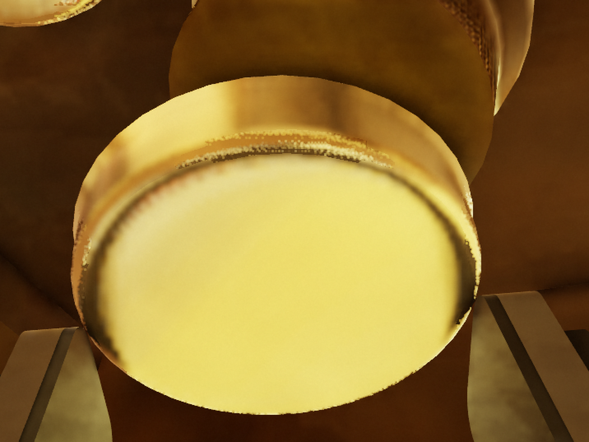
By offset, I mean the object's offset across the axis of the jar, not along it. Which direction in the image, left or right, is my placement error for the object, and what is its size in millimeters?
Left, 0.8 mm
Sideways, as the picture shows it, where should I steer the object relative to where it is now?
Further right
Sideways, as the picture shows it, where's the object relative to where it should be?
Too far left
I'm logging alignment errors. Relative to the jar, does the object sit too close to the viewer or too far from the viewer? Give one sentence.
It sits too far from the viewer.
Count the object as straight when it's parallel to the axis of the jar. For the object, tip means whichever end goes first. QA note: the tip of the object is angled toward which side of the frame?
Left
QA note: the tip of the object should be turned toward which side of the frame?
Right
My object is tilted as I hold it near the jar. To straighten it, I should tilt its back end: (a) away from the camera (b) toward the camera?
a
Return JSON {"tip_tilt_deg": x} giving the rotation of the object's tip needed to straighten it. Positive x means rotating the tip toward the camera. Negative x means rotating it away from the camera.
{"tip_tilt_deg": 5}
